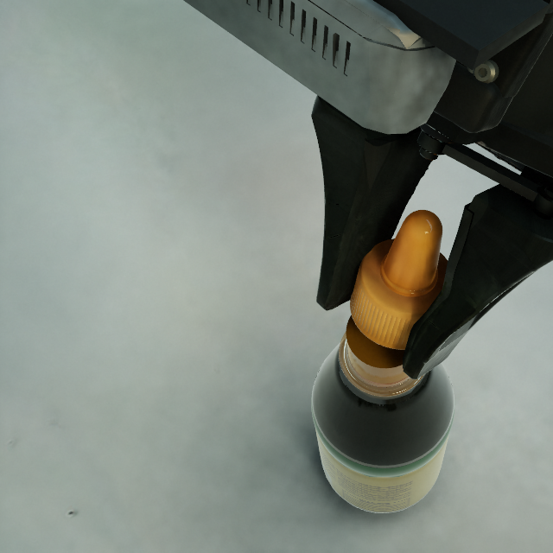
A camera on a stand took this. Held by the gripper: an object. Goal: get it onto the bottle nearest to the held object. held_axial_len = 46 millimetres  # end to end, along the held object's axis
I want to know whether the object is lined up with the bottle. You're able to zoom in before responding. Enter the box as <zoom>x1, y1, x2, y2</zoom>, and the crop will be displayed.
<zoom>280, 180, 550, 450</zoom>
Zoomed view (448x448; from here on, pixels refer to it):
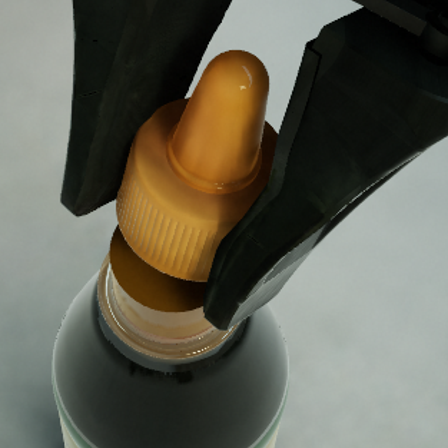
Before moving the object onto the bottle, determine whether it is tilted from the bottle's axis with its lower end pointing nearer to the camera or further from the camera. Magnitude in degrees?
Nearer, 11°
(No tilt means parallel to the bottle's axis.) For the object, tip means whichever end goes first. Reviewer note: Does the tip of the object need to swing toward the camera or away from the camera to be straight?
The tip needs to swing 11° away from the camera.
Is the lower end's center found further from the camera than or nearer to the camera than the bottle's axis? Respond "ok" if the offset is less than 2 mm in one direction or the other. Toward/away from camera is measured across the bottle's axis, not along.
Further
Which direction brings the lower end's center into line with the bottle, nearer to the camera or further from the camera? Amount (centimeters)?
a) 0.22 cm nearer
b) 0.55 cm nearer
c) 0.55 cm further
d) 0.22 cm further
b
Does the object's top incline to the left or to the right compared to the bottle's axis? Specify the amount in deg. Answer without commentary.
Right, 8°
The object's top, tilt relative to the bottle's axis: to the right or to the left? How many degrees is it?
Right, 8°
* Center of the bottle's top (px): (173, 252)
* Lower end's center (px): (193, 215)
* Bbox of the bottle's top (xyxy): [109, 195, 237, 312]
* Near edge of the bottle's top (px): (170, 313)
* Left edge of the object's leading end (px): (115, 205)
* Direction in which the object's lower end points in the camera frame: [-0.07, 0.59, 0.80]
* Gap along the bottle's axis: 0.62 cm
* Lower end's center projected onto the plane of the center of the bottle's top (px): (193, 228)
